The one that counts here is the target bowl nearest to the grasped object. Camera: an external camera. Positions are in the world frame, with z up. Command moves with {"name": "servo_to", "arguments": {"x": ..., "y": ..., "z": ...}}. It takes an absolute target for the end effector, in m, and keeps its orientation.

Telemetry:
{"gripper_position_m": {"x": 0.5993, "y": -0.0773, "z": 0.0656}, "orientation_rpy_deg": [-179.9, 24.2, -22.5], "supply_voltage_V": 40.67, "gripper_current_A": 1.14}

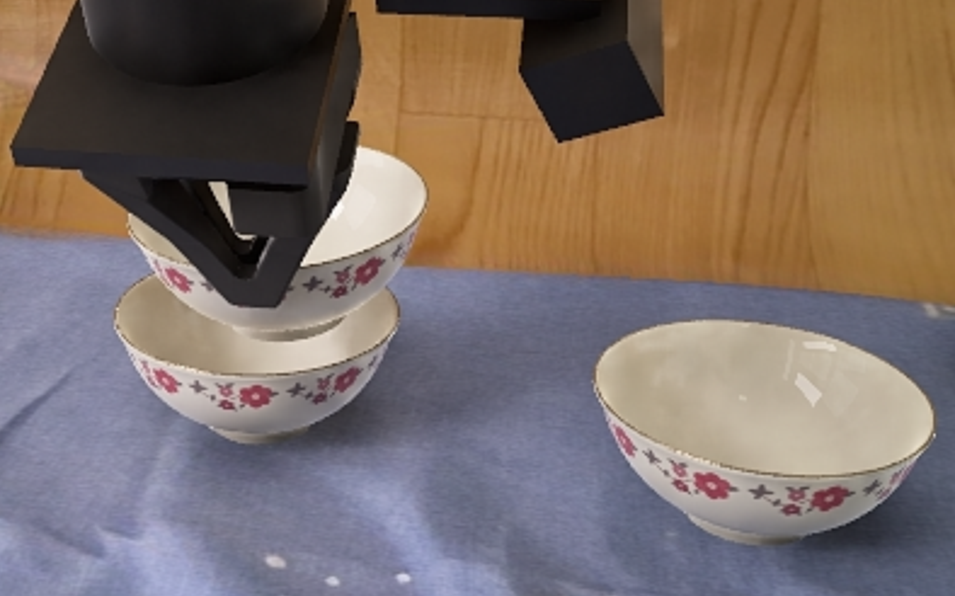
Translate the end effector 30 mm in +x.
{"name": "servo_to", "arguments": {"x": 0.6293, "y": -0.0773, "z": 0.0656}}
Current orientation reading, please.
[-179.9, 24.2, -22.5]
